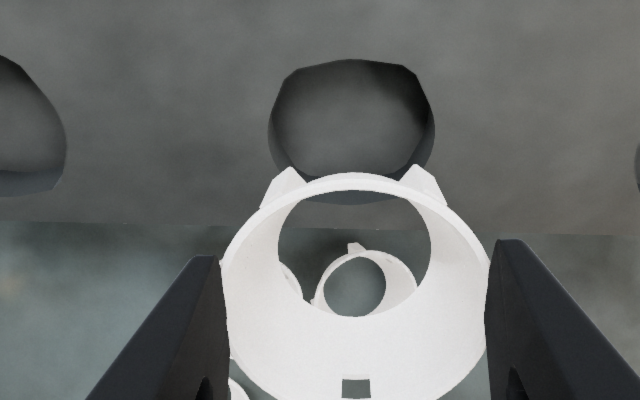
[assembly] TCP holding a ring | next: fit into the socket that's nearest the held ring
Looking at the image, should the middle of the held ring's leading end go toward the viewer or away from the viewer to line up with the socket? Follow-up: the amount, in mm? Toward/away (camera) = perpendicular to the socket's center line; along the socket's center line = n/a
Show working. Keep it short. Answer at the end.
Leading end at [353, 252], socket at [350, 137]
Gap along the axis ≈ 36.6 mm
Pushed straight in, it lands at [349, 138]
Its miss has a component of 0.9 px away from the viewer
Scale that way ≈ 4.11 px/mm
Offset = 0.9 / 4.11 = 0.2 mm
Answer: toward, 0.2 mm
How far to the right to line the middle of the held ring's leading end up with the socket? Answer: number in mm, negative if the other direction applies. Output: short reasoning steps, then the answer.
Leading end at [353, 252], socket at [350, 137]
Gap along the axis ≈ 36.6 mm
Pushed straight in, it lands at [349, 138]
Its miss has a component of 1.9 px to the left
Scale that way ≈ 4.74 px/mm
Offset = 1.9 / 4.74 = 0.4 mm
Answer: 0.4
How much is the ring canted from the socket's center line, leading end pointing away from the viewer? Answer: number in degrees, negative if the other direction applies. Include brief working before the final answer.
Leading end at [353, 252]
10 mm back along its center line: [354, 283]
If it were straight, that would be at [355, 295]
The difference has a component of 10.8 px toward the viewer
At about 4.87 px/mm, that's 10.8 / 4.87 = 2.2 mm
Its rear end leans asin(2.2 / 10) = 13° that way, so its leading end points away from the viewer
Answer: 13
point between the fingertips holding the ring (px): [353, 275]
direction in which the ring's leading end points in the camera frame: [0.05, -0.39, 0.92]
